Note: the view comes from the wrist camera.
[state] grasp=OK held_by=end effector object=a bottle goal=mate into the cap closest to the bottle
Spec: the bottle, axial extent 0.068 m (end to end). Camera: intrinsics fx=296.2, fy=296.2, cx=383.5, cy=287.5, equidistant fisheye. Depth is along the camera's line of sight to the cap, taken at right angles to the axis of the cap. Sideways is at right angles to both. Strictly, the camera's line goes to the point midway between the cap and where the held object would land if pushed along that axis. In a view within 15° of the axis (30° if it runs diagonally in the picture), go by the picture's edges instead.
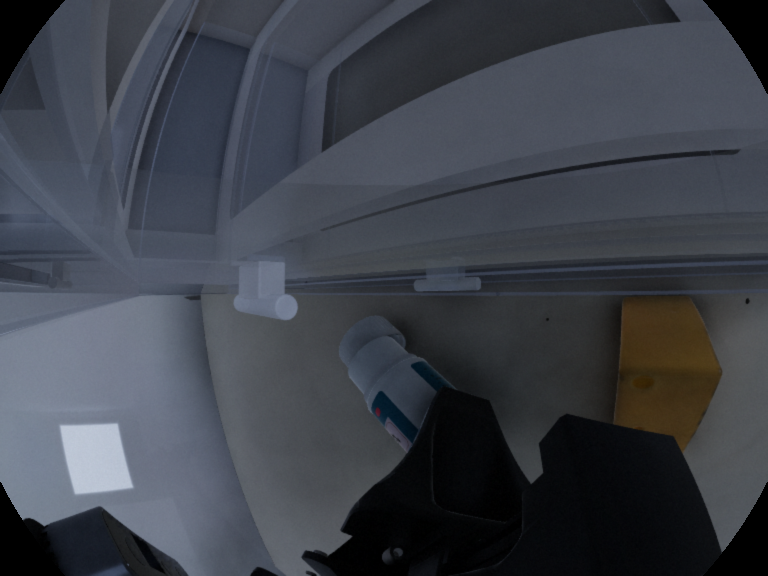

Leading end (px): (372, 359)
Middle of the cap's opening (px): (381, 358)
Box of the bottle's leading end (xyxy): [348, 336, 395, 381]
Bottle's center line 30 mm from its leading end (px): (410, 398)
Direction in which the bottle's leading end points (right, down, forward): [-0.61, -0.49, 0.62]
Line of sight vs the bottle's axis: 59°
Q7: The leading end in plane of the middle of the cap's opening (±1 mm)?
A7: No
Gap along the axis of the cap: 3 mm
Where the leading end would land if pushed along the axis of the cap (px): (369, 356)
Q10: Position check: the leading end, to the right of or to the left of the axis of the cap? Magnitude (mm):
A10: Left, 4 mm
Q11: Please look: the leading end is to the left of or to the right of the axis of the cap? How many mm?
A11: Left, 4 mm
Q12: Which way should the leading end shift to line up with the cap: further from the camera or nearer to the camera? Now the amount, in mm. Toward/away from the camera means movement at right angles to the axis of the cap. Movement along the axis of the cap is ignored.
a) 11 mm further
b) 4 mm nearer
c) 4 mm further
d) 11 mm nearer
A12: a
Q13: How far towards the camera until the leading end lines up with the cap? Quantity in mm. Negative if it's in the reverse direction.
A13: -11
